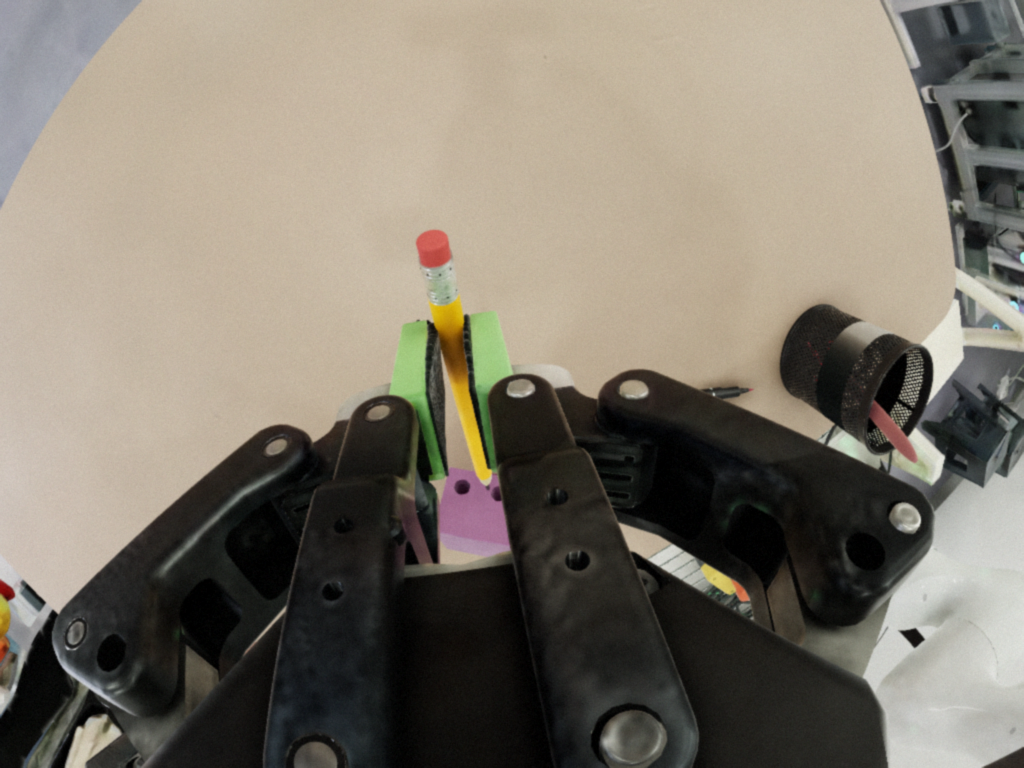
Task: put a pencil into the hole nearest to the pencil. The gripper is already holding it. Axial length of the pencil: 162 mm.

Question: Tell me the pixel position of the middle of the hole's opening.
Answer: [499, 493]

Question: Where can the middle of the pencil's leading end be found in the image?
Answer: [488, 489]

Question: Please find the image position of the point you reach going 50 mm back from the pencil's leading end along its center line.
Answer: [479, 453]

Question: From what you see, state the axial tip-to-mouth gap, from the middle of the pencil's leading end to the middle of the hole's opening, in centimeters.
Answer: 1.1 cm

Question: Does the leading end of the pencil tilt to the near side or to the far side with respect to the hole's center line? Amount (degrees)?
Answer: far side, 1°

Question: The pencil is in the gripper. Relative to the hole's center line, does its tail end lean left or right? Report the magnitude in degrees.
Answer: left, 1°

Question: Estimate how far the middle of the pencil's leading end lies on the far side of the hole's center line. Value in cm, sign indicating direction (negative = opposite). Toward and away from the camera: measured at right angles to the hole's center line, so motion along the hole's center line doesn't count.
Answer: 0.0

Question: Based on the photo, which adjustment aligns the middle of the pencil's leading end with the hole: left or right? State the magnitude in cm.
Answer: right, 0.5 cm

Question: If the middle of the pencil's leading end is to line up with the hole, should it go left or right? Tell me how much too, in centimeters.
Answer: right, 0.5 cm
